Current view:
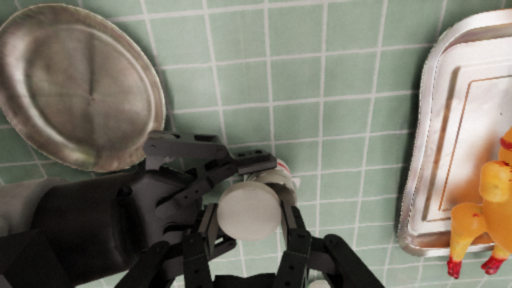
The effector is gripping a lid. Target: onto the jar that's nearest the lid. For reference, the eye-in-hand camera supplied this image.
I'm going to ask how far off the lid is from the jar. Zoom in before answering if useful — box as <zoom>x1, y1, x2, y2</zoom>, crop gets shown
<zoom>180, 118, 350, 288</zoom>
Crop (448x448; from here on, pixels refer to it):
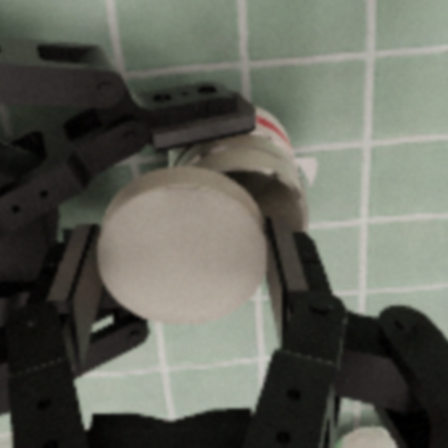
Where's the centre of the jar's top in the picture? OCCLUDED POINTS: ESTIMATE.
(239, 224)
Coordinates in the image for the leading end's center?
(183, 236)
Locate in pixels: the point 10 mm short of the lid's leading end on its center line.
(182, 257)
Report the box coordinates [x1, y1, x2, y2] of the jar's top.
[170, 165, 309, 278]
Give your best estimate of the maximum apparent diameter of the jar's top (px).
141 px
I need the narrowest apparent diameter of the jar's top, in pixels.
113 px
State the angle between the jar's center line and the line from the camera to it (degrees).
39°
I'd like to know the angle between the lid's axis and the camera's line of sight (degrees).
38°
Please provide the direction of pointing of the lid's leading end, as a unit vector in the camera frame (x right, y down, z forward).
[-0.01, -0.36, 0.93]
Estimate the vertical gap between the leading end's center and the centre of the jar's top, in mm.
1.8 mm
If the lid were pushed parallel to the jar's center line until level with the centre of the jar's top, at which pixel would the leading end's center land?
(183, 232)
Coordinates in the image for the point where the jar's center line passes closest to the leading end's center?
(240, 228)
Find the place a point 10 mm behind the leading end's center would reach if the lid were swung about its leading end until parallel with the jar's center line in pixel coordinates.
(183, 257)
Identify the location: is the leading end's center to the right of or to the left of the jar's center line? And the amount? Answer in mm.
Left, 18.6 mm
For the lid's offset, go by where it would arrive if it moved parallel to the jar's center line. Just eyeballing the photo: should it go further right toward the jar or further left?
It should go further right.
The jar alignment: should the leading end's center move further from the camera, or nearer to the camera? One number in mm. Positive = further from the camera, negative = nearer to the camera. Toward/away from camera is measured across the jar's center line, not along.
-1.7
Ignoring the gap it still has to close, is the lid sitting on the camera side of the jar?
No
